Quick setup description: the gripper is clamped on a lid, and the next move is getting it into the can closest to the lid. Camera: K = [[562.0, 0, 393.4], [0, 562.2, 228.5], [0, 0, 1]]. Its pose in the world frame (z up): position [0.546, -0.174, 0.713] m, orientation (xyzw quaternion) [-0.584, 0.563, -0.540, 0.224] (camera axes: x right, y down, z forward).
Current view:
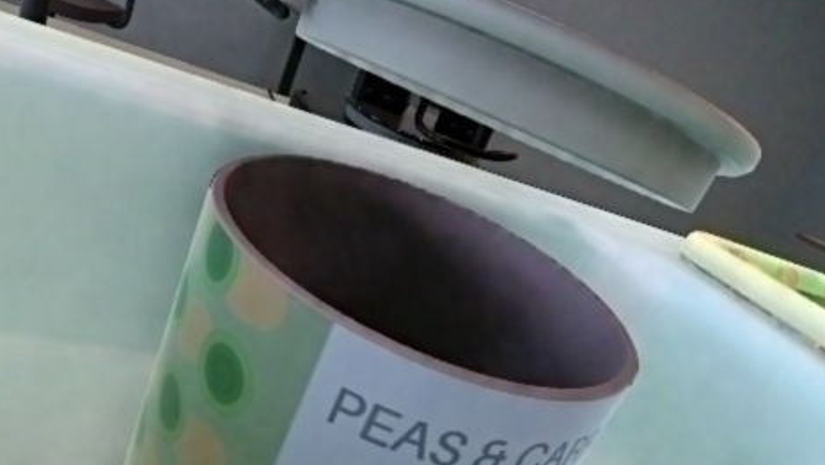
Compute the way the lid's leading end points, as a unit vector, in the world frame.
[-0.09, 0.05, -0.99]

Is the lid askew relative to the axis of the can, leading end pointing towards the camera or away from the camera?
Towards

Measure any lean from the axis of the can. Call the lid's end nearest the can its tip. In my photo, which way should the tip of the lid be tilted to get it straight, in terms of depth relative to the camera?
Away from the camera

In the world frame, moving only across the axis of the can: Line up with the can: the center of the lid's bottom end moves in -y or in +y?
+y

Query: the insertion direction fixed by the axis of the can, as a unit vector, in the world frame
[0.00, 0.00, -1.00]

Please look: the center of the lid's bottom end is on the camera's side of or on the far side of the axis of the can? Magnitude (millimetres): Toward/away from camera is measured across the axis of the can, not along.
Far side, 5.6 mm

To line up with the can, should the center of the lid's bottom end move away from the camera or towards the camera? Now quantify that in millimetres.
Towards, 5.6 mm

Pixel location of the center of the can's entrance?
(431, 246)

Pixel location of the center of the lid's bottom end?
(487, 122)

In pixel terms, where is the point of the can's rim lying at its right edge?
(624, 336)

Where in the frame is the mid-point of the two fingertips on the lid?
(314, 18)

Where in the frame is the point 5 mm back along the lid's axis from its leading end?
(502, 90)

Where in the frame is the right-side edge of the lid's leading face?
(678, 209)

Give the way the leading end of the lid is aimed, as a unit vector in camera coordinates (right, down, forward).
[-0.40, 0.89, 0.22]

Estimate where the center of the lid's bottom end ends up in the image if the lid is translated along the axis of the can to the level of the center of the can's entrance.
(435, 235)

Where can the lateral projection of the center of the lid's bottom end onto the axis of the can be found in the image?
(486, 126)
